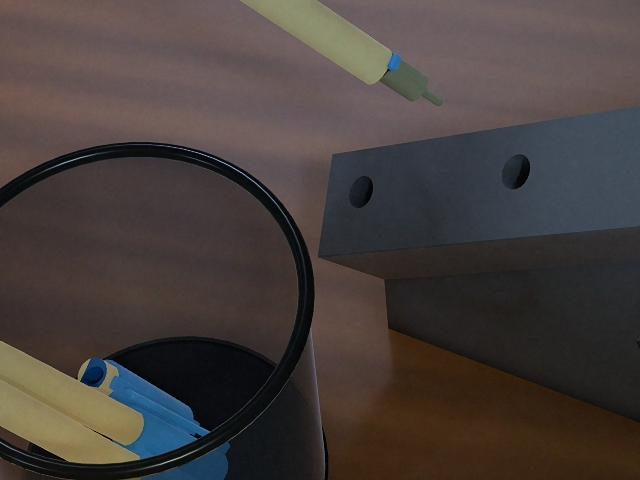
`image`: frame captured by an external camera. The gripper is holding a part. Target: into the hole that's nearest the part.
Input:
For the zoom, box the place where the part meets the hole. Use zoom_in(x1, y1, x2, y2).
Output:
zoom_in(320, 0, 620, 300)
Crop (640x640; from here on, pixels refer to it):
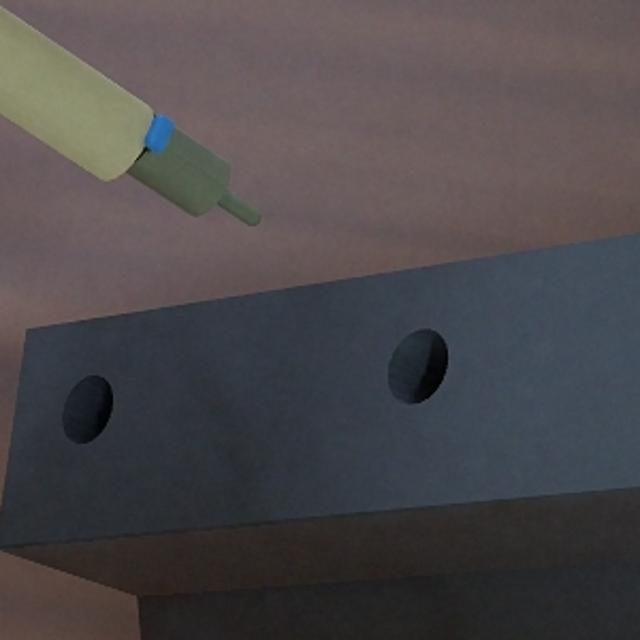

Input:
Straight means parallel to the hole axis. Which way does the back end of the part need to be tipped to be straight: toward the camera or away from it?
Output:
The back end needs to be tipped toward the camera.

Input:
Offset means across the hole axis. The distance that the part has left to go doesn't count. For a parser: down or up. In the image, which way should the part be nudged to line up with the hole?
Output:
down

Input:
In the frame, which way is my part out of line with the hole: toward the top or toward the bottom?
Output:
top

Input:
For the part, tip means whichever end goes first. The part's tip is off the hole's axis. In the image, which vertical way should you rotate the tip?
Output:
Up

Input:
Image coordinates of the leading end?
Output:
[259, 221]

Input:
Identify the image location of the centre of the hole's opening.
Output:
[417, 366]

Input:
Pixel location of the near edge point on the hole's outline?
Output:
[444, 378]

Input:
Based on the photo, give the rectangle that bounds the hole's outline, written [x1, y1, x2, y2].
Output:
[387, 328, 448, 404]

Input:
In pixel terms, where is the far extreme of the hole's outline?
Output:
[392, 355]

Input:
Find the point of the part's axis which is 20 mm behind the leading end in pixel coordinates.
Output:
[117, 127]

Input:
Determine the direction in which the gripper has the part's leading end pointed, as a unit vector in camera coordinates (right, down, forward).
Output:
[0.76, 0.45, 0.47]

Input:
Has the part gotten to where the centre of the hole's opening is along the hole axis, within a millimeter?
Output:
no

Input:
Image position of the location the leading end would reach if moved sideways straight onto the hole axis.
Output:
[244, 292]

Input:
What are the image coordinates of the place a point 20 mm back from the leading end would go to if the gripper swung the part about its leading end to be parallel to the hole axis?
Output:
[126, 162]

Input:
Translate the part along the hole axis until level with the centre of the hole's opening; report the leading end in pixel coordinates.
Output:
[431, 298]
